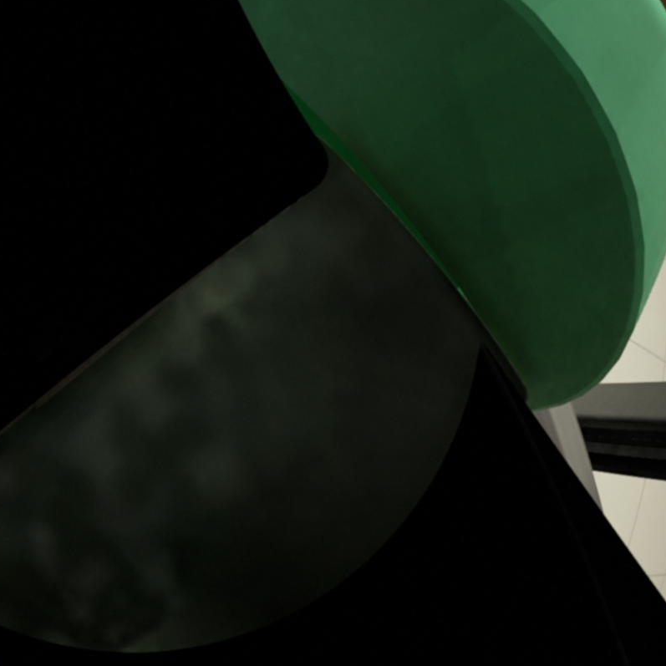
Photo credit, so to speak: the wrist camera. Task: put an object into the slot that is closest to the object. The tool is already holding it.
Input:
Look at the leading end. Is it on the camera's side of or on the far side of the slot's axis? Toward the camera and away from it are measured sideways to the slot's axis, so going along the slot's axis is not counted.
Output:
Camera's side
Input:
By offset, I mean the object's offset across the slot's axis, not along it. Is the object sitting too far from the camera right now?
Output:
No
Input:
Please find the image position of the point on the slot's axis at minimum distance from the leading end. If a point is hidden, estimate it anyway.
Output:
(335, 214)
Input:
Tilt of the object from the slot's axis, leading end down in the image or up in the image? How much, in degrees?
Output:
0.8° up
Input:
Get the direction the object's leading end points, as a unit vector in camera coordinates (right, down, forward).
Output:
[0.69, -0.67, 0.26]
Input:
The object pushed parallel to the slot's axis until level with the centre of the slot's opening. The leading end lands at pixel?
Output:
(416, 268)
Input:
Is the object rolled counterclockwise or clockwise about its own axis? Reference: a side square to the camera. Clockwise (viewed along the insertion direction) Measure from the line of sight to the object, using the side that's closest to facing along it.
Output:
Clockwise
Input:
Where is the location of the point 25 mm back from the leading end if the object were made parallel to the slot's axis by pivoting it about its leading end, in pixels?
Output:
(324, 363)
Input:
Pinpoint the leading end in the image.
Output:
(409, 274)
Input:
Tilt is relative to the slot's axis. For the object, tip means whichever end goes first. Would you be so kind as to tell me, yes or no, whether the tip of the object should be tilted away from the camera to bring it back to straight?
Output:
Yes
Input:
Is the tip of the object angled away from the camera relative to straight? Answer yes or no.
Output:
no
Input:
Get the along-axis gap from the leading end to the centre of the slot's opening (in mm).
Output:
2.1
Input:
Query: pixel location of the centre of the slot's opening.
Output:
(341, 208)
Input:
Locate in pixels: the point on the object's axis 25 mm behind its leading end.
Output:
(324, 365)
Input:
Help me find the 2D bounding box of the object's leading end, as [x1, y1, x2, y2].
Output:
[281, 118, 543, 392]
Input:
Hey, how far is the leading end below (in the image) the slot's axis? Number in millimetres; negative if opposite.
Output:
+19.2
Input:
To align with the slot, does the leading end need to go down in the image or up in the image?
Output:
Up
